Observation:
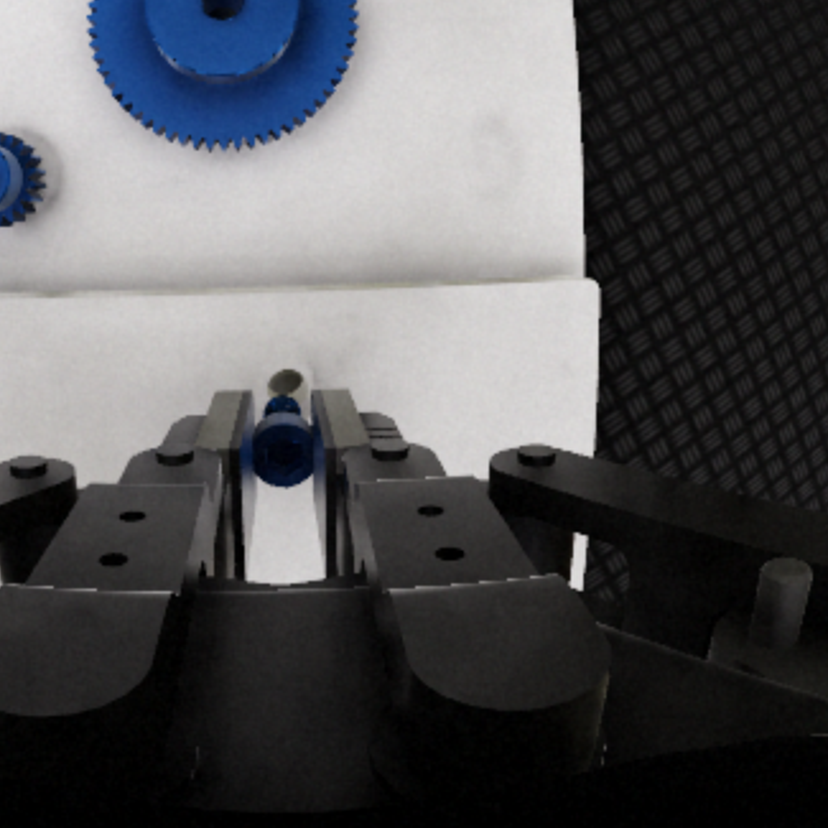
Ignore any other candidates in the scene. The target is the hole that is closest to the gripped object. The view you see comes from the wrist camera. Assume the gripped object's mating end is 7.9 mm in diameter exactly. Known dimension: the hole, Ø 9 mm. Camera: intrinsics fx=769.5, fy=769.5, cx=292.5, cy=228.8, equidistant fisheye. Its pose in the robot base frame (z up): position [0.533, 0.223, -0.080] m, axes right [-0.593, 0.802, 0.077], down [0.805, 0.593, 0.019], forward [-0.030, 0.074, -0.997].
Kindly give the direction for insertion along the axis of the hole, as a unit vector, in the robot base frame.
[0.00, 0.00, -1.00]

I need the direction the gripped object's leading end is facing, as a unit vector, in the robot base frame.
[-0.06, 0.02, -1.00]

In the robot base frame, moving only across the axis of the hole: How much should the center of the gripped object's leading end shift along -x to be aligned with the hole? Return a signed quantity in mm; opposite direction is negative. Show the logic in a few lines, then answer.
Move right ≈ 1.8 mm, along [-0.59, 0.80, 0.00]
Move toward the bottom of the picture ≈ -3.0 mm, along [0.80, 0.59, 0.00]
x: 1.8 × -0.59 + -3.0 × 0.8 = -3.5 mm
=> 3.5

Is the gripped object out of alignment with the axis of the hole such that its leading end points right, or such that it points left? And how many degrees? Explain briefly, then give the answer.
Leading end at (282, 412)
20 mm back along its center line: (283, 442)
If it were straight, that would be at (289, 439)
The difference has a component of 5.7 px left
At about 5.35 px/mm, that's 5.7 / 5.35 = 1.1 mm
Its tail end leans asin(1.1 / 20) = 3° that way, so its leading end points right
=> 3° right

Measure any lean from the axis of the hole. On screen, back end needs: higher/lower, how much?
Higher, 2°

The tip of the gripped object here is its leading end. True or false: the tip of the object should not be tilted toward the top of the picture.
True

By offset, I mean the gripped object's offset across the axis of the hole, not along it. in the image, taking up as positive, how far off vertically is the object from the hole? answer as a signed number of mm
-3.0 mm
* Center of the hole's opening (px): (287, 389)
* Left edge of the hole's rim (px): (267, 389)
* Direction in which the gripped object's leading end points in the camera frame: [-0.02, -0.05, 1.00]
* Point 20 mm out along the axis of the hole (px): (295, 411)

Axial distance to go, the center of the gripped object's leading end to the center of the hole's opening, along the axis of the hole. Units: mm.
Unclear when looking along the axis: about 0 to 18 mm. A side view would settle it.
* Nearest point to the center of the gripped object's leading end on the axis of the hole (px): (290, 398)
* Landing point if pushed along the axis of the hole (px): (279, 402)
